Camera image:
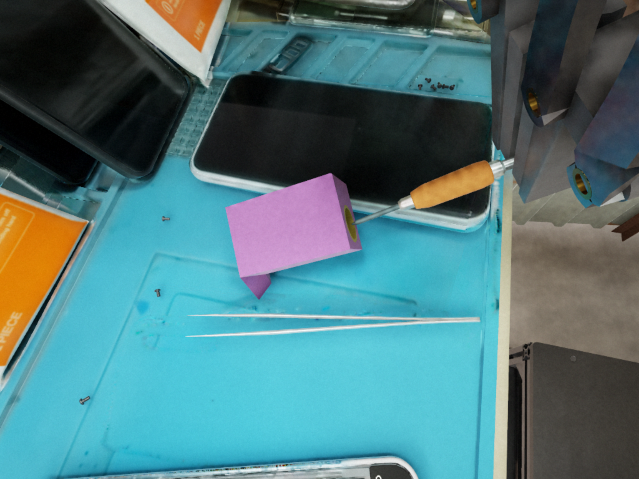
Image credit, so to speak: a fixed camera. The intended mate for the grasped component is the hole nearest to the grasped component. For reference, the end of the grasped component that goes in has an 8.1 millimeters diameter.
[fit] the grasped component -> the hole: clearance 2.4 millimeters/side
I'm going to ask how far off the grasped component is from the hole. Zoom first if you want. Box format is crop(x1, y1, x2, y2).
crop(330, 180, 430, 280)
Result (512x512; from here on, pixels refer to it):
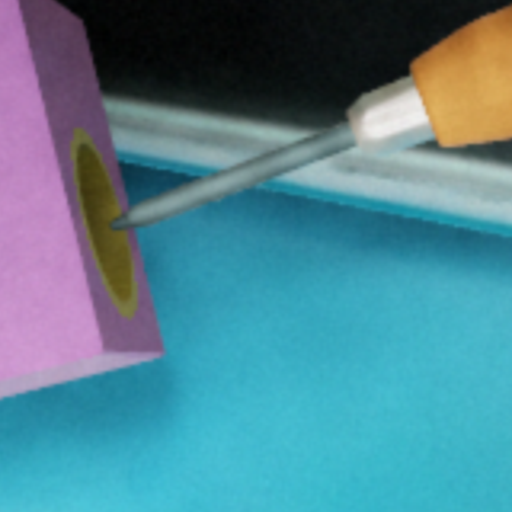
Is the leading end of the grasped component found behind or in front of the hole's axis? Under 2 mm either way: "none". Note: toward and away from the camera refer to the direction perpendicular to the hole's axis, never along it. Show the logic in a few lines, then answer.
Leading end at x=109, y=227, hole at x=105, y=223
Gap along the axis ≈ 0.3 mm
Pushed straight in, it lands at x=106, y=228
Its miss has a component of 0.2 px toward the viewer
Scale that way ≈ 2.6 px/mm
Offset = 0.2 / 2.6 = 0.1 mm
Final answer: none
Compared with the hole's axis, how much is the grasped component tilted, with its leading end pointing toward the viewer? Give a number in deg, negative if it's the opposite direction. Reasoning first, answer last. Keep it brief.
If it were straight, the grasped component would be seen about 79° from end-on
It's seen about 79° from end-on
Its back end leans 79 - 79 = 0°
Final answer: 0
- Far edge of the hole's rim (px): x=120, y=218
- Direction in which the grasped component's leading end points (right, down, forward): [-0.90, 0.34, 0.28]
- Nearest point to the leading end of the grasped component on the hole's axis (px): x=108, y=222
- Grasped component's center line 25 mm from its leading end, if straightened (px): x=432, y=137
